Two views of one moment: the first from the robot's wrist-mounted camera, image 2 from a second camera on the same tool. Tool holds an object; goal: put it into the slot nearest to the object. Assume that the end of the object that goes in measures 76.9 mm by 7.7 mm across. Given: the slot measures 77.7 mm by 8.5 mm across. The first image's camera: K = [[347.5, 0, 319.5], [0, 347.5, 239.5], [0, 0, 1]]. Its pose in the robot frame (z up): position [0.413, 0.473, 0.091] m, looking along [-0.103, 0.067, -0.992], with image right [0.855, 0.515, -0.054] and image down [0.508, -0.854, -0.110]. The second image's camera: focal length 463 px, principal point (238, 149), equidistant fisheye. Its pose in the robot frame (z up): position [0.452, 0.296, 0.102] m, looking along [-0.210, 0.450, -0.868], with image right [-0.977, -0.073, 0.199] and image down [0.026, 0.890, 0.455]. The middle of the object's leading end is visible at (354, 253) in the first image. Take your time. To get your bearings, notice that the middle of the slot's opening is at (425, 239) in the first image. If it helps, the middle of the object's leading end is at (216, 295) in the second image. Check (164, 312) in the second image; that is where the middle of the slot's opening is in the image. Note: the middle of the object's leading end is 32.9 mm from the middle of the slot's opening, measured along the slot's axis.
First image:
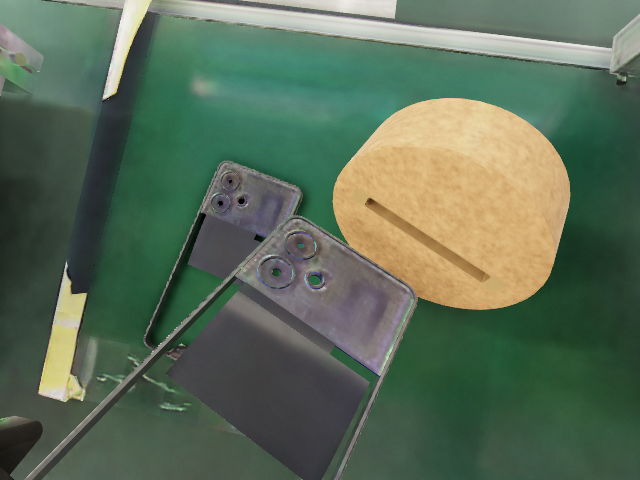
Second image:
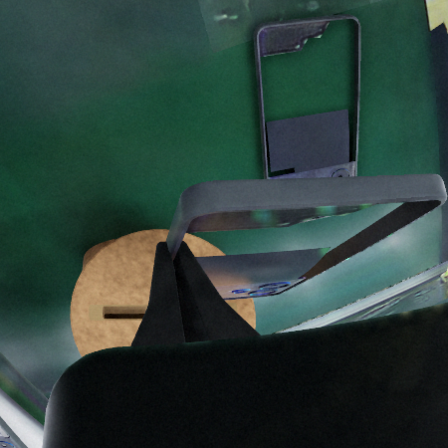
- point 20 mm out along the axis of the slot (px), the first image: (410, 265)
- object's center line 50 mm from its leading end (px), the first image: (303, 327)
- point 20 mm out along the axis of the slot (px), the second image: (166, 303)
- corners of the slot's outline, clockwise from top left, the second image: (102, 306), (223, 304), (224, 316), (102, 318)
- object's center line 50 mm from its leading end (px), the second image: (234, 277)
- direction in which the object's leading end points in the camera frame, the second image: [-0.22, 0.46, 0.86]
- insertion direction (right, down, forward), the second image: [-0.21, 0.59, 0.78]
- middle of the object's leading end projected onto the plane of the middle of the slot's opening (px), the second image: (207, 310)
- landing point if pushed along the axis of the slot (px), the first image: (382, 211)
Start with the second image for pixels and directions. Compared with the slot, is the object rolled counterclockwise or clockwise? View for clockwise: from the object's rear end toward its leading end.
counterclockwise
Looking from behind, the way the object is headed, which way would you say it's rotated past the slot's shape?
Counterclockwise.
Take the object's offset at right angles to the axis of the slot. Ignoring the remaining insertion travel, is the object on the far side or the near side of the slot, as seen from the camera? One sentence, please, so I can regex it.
It is on the far side.
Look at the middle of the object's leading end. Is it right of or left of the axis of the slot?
right
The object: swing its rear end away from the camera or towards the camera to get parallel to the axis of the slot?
away
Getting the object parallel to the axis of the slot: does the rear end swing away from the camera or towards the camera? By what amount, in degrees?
away, 8°
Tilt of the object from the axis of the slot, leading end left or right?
left
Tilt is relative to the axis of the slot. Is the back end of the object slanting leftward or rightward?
It slants rightward.
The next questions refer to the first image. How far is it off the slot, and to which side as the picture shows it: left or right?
27.9 mm to the left
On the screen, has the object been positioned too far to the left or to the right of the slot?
It has been positioned too far to the left.
